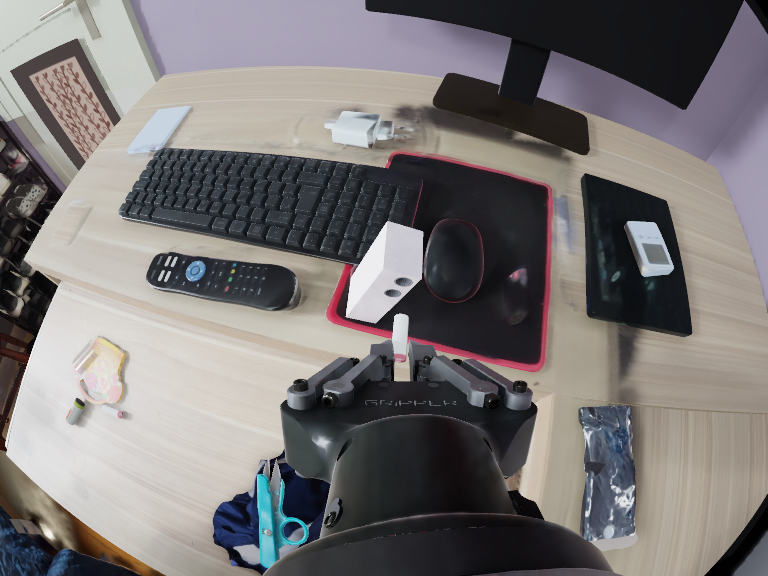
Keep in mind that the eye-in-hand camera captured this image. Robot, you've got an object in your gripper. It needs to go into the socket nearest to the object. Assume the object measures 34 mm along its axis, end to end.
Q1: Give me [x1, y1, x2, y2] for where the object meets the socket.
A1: [330, 240, 480, 390]
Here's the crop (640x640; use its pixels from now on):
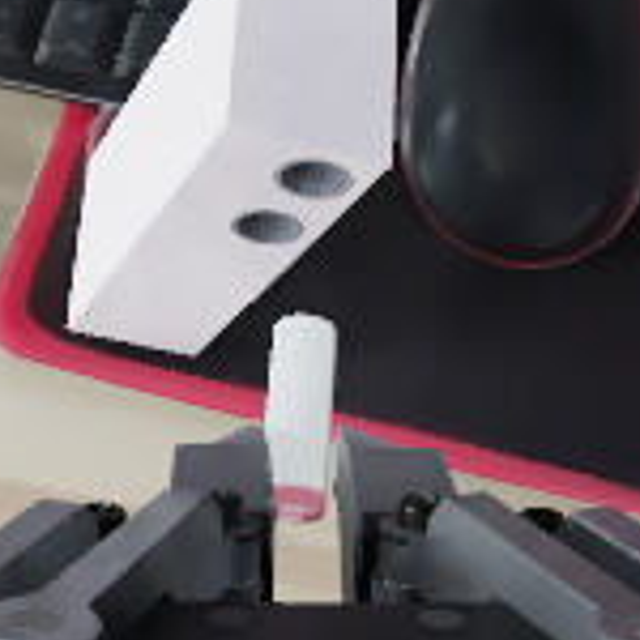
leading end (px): [305, 323]
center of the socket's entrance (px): [313, 179]
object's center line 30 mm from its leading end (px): [292, 497]
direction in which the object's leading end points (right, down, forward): [0.09, -0.83, 0.55]
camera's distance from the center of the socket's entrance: 25.4 cm
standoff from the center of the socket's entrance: 25.8 mm
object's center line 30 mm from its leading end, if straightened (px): [293, 505]
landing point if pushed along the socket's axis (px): [314, 180]
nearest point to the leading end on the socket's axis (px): [304, 323]

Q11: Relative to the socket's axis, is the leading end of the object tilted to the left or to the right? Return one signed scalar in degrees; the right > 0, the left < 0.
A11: 0

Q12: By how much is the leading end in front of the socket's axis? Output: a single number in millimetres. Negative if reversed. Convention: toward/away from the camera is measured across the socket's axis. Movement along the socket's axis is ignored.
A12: -0.2

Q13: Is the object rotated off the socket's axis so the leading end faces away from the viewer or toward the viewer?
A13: away

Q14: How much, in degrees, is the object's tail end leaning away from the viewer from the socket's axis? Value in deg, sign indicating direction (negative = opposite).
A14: -7
